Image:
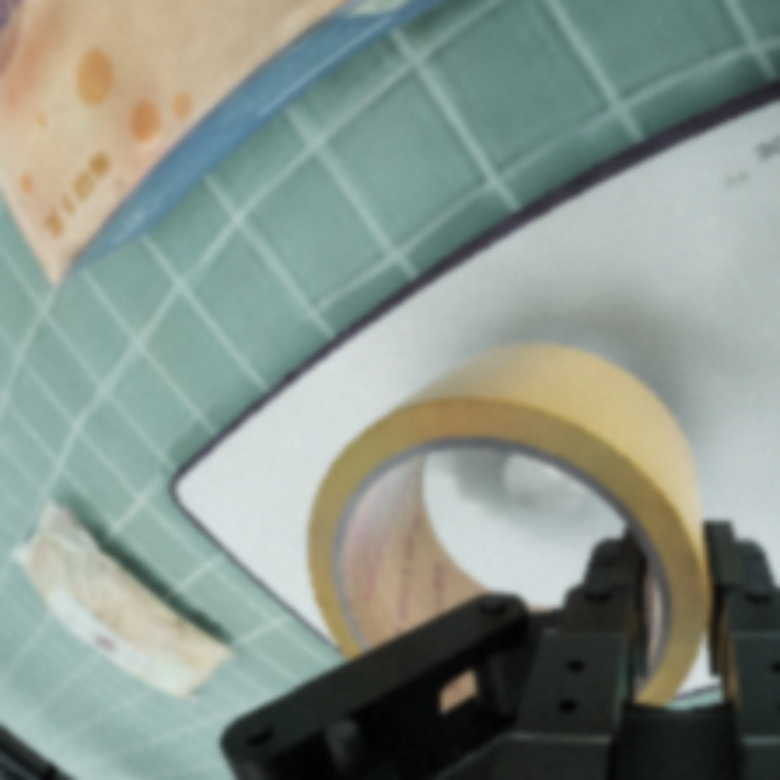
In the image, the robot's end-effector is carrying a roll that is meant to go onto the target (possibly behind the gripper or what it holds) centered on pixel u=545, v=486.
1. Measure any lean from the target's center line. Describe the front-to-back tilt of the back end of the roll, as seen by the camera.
Leaning toward the camera
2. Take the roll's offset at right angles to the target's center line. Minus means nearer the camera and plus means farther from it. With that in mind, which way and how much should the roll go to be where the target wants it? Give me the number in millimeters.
+6.2 mm
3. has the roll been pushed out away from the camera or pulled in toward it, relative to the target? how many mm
pulled in toward the camera, 6.2 mm
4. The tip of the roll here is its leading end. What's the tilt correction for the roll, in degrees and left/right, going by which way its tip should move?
5.7° left
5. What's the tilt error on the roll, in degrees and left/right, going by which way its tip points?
5.7° right
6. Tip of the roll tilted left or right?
Right
